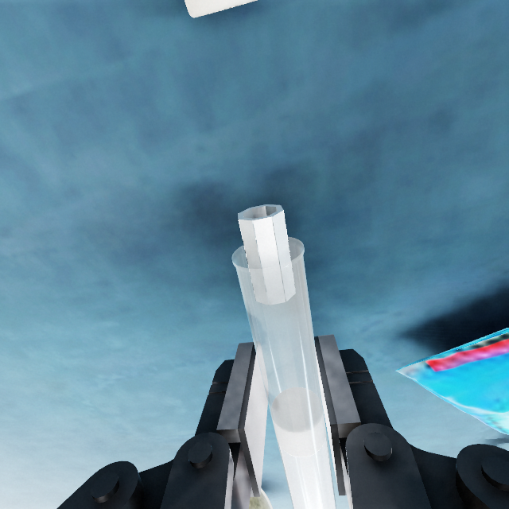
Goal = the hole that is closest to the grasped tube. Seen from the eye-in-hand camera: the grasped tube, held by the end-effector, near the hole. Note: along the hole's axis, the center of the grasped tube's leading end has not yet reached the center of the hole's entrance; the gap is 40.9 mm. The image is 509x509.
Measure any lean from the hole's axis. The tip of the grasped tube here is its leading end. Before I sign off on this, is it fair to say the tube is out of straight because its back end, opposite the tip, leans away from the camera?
No

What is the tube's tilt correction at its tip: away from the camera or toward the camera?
The tip needs 14° toward the camera.

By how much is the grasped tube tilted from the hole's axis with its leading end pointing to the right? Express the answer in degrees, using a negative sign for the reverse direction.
3
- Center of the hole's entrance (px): (227, 8)
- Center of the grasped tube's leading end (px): (260, 211)
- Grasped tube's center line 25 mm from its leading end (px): (275, 294)
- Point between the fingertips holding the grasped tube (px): (290, 374)
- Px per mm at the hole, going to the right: 5.3
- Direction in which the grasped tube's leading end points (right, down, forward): [-0.18, -0.89, -0.41]
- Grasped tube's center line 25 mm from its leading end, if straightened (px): (276, 281)
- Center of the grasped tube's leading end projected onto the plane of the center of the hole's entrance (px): (212, 11)
